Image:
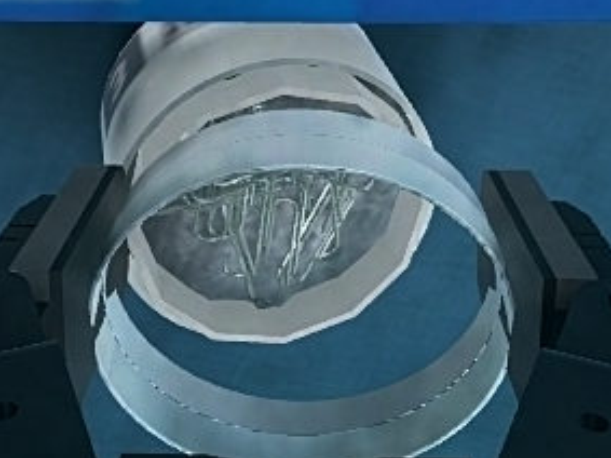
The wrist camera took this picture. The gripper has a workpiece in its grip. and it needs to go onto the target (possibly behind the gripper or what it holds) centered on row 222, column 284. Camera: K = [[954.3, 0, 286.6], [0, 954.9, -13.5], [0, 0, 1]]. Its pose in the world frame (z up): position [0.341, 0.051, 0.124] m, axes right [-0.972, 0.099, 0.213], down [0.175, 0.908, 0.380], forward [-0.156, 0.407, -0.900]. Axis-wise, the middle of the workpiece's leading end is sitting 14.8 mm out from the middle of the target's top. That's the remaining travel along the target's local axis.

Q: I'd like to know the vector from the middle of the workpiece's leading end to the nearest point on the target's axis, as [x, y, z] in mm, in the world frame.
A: [-0.4, 2.8, 0.0]

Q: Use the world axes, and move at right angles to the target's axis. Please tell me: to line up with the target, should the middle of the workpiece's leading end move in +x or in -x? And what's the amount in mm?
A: -x, 0.4 mm

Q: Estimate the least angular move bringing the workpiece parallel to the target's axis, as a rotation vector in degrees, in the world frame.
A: [3, -13, 0]

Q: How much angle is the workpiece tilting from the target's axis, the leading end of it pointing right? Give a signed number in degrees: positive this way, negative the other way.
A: +14

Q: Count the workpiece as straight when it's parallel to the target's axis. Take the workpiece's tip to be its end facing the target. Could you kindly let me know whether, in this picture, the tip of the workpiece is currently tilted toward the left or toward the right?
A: The tip is tilted toward the right.

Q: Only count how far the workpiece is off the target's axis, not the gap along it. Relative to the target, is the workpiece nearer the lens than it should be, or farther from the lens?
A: Nearer

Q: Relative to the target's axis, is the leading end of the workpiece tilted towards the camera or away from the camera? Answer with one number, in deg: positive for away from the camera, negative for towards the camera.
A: 0

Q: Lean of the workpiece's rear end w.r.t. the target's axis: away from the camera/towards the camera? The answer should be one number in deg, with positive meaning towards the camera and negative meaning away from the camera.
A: 0

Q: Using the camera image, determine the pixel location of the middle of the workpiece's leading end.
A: [301, 268]

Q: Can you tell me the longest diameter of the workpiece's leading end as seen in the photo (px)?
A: 382 px

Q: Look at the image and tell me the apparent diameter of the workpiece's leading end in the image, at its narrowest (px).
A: 291 px

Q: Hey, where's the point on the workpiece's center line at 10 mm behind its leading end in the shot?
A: [300, 319]

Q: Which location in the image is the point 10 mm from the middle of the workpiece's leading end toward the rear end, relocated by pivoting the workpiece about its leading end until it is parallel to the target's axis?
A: [317, 314]

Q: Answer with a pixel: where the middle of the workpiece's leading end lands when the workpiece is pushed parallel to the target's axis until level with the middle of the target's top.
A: [280, 209]
